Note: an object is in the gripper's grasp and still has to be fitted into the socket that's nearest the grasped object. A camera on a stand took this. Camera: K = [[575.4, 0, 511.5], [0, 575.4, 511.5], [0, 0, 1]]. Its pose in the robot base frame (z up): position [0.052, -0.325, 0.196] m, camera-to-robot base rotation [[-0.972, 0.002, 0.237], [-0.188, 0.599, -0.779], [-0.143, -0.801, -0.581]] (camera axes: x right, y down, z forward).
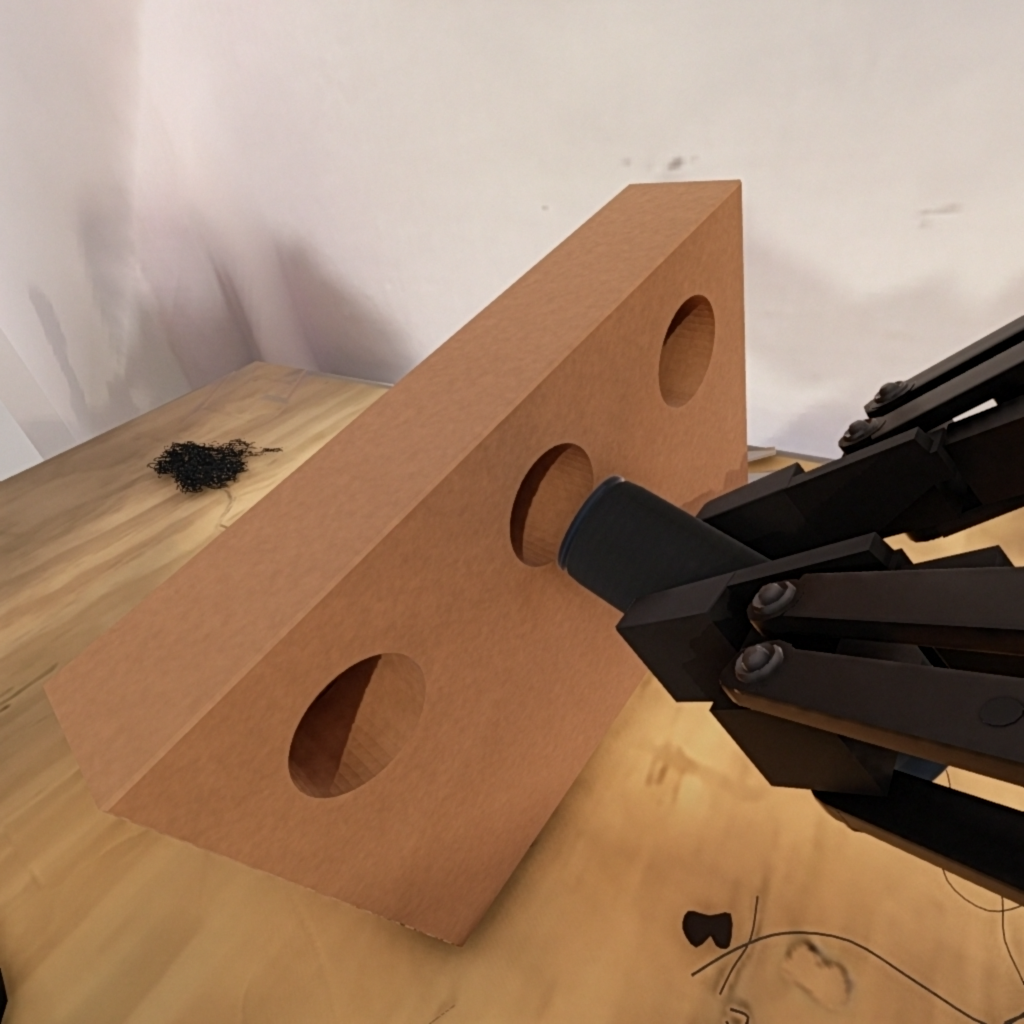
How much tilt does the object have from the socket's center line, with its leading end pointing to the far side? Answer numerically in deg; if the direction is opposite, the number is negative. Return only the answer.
-16
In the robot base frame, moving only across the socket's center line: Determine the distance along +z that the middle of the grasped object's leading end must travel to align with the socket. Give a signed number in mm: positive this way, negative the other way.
2
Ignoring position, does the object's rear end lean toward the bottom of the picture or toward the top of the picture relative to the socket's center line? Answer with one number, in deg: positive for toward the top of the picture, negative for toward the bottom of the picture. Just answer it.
-10
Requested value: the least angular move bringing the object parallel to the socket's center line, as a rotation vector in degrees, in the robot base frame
[10, 16, -5]
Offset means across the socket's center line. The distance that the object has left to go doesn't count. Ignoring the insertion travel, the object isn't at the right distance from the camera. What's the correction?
Bring it closer to the camera.
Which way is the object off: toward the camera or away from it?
Away from the camera, 3 mm.
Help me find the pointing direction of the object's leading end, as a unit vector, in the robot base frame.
[0.85, -0.43, 0.31]
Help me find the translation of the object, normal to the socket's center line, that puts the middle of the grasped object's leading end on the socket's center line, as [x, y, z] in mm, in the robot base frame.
[1.1, 1.7, 2.4]
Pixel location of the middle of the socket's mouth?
(554, 506)
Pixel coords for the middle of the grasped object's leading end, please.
(588, 521)
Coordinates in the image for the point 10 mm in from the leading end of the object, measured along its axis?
(636, 551)
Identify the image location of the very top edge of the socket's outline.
(579, 445)
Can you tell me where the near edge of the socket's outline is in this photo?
(517, 491)
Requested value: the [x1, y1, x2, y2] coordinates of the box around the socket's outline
[509, 443, 593, 567]
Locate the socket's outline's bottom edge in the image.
(530, 566)
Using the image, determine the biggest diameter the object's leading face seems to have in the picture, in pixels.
110
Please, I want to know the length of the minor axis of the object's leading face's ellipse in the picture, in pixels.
27
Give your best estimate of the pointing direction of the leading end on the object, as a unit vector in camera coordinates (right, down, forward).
[-0.79, -0.51, 0.35]
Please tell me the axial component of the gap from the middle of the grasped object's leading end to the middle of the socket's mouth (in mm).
6
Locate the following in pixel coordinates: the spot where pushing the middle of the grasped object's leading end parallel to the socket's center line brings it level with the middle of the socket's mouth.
(562, 511)
